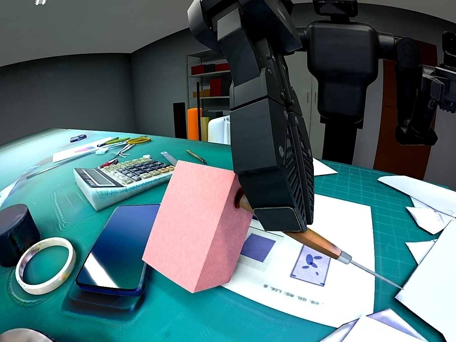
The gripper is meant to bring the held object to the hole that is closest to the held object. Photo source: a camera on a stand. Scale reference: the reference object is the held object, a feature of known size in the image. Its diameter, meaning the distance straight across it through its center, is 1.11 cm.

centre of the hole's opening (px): (239, 198)
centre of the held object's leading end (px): (243, 199)
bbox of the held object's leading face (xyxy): [238, 193, 248, 206]
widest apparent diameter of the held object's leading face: 15 px
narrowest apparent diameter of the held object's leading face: 6 px
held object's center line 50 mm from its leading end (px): (303, 235)
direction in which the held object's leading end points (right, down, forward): [-0.74, -0.40, 0.55]
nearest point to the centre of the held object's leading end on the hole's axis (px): (243, 199)
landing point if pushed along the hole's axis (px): (239, 198)

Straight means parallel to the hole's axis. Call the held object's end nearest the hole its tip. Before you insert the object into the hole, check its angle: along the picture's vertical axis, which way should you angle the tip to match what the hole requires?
Down

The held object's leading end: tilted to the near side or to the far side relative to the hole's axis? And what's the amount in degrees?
far side, 3°
